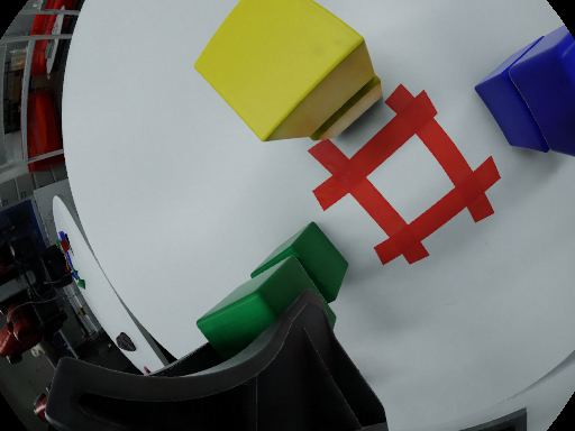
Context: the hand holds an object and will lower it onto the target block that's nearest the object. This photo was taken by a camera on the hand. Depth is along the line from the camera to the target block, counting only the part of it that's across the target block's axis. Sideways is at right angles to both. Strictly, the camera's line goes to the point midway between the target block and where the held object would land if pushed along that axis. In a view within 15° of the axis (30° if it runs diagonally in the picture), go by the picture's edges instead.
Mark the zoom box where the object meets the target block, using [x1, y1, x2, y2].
[230, 200, 400, 370]
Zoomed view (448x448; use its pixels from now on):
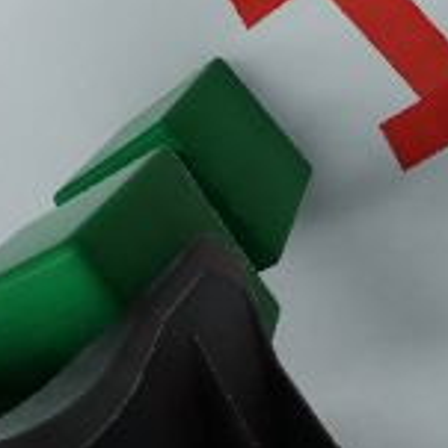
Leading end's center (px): (147, 268)
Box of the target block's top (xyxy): [48, 125, 280, 318]
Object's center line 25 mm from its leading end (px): (106, 324)
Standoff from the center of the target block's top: 1.7 cm
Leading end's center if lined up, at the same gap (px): (128, 273)
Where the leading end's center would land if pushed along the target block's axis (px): (174, 228)
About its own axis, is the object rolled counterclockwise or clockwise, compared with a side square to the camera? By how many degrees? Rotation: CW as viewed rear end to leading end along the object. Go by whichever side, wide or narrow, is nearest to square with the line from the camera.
Clockwise, 24.1°
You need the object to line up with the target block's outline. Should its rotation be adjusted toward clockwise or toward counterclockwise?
It should be adjusted toward counterclockwise.
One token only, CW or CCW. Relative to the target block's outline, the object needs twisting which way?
CCW
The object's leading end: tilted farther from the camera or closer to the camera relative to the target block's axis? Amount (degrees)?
Farther, 11.6°
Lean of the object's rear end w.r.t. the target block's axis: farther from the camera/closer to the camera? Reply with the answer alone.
Closer
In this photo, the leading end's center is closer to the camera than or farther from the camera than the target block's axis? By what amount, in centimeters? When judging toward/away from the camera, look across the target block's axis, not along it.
Closer, 0.6 cm
